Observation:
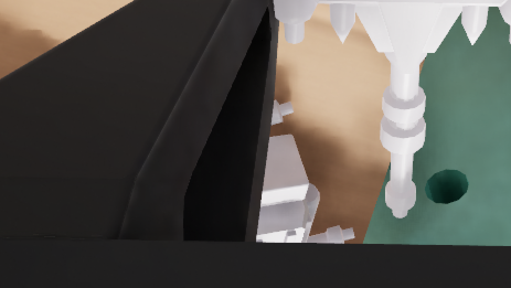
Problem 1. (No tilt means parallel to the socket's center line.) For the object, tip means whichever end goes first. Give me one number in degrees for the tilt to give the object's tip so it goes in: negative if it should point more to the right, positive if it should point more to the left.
-14°
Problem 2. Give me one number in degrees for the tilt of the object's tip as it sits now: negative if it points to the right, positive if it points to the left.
+14°
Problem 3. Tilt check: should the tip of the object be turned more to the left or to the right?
right
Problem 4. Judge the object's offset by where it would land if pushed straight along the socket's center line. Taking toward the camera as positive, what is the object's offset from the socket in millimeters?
5.0 mm
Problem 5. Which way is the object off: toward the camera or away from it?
Toward the camera, 5.0 mm.
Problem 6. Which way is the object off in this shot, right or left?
It's off to the left.
